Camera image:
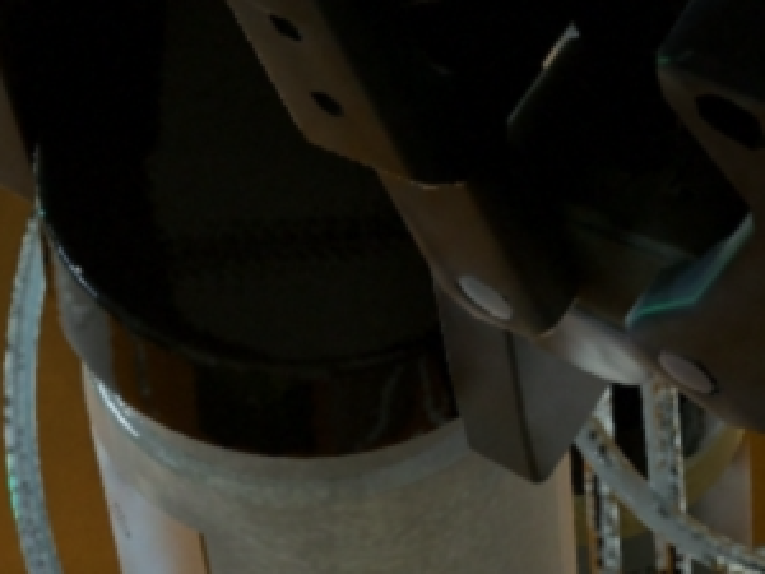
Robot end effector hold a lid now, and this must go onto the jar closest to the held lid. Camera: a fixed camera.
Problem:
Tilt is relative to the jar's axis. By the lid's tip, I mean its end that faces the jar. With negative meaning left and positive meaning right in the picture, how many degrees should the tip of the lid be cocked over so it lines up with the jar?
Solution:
4.3°
